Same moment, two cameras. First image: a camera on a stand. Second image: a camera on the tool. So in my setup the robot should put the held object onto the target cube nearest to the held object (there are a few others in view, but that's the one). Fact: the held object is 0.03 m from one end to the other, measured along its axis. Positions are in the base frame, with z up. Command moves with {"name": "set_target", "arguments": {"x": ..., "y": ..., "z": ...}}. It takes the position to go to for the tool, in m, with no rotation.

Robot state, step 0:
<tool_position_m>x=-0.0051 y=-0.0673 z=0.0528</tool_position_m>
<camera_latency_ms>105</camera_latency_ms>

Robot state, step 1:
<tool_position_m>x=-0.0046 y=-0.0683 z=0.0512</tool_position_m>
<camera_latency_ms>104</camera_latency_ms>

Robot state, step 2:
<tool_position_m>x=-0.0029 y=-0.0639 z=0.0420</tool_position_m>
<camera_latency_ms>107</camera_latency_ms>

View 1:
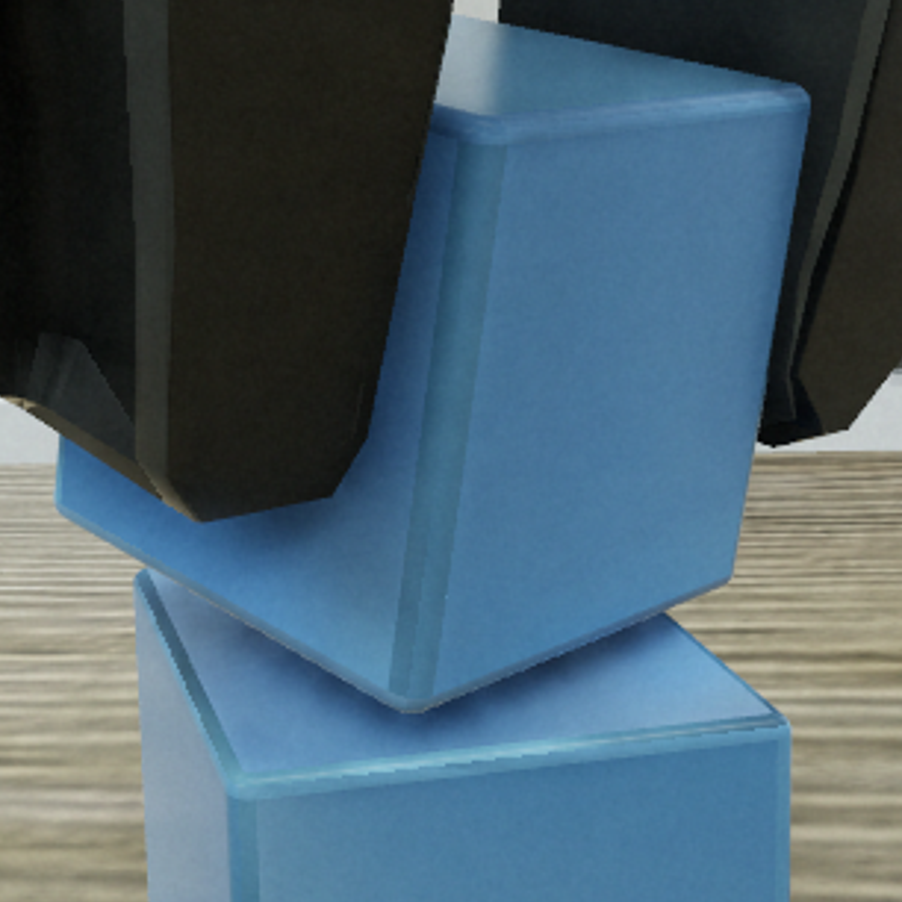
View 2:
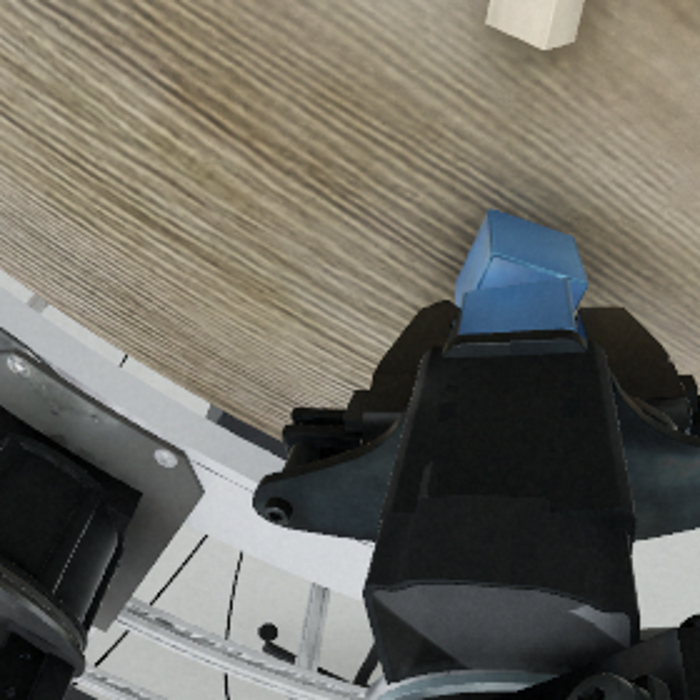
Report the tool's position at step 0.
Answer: x=-0.0051 y=-0.0673 z=0.0528
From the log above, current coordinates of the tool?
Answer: x=-0.0029 y=-0.0639 z=0.0420
